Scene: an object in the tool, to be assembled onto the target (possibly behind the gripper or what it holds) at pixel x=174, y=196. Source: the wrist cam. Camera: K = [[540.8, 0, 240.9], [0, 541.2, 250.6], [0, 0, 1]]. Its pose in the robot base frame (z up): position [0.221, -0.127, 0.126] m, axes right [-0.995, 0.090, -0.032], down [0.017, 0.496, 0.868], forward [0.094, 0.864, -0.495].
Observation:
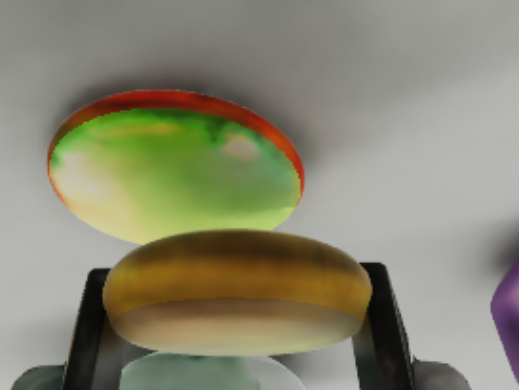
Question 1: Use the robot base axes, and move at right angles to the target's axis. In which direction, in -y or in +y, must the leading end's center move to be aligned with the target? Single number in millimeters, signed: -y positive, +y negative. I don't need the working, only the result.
-7.1
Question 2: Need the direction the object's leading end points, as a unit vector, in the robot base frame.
[0.01, -0.15, -0.99]
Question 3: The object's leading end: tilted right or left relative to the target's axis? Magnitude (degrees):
left, 2.1°
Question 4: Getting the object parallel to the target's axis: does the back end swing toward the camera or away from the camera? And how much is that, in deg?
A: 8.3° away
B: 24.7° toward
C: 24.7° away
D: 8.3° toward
D
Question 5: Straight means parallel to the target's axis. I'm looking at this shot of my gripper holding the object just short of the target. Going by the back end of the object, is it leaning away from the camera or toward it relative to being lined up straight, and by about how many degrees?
Away from the camera, 8.3°
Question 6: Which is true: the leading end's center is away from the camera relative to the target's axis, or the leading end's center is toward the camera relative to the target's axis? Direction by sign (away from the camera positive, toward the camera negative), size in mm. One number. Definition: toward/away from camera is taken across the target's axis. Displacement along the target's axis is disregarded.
-10.9
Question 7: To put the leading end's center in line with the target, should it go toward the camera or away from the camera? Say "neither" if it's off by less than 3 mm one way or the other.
away
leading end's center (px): [240, 265]
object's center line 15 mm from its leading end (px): [239, 323]
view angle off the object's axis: 70.3°
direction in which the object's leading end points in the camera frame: [0.01, -0.93, 0.36]
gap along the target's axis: 27.0 mm
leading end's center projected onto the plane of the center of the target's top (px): [243, 179]
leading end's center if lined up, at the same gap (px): [164, 278]
